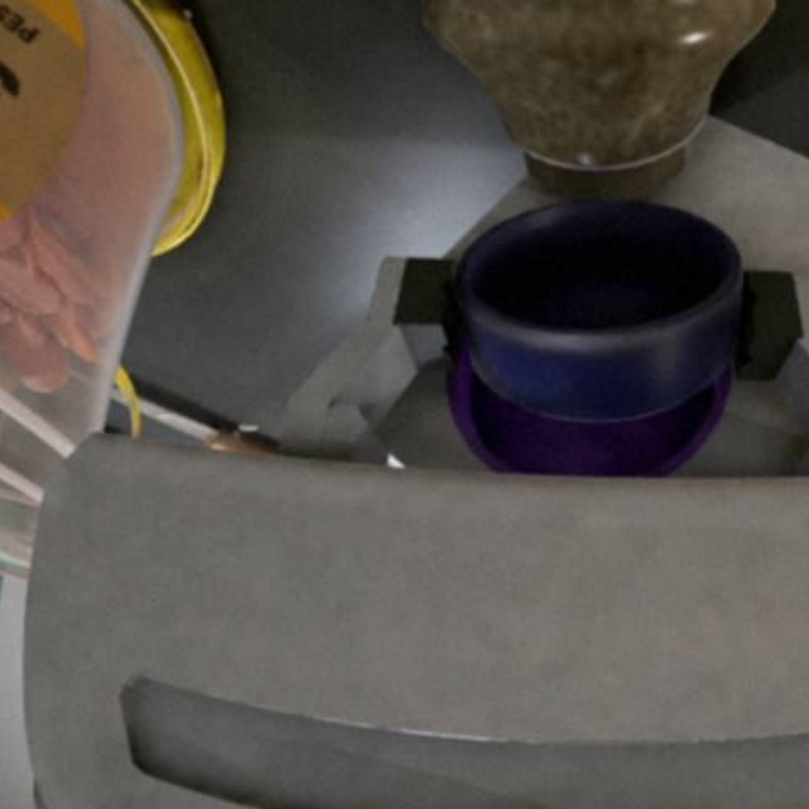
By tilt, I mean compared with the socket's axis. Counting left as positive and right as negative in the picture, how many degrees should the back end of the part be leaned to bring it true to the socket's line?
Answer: 5°
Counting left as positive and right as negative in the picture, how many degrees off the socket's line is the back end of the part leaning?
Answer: -5°
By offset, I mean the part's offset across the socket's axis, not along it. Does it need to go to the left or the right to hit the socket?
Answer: left
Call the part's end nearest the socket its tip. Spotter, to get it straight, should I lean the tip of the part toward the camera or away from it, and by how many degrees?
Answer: Away from the camera, 24°
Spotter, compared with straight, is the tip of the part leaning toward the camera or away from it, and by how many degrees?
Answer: Toward the camera, 24°
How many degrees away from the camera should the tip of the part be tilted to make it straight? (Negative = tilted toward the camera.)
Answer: 24°
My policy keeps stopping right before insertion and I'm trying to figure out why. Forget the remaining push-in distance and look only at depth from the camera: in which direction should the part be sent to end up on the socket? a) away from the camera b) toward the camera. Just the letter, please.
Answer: a
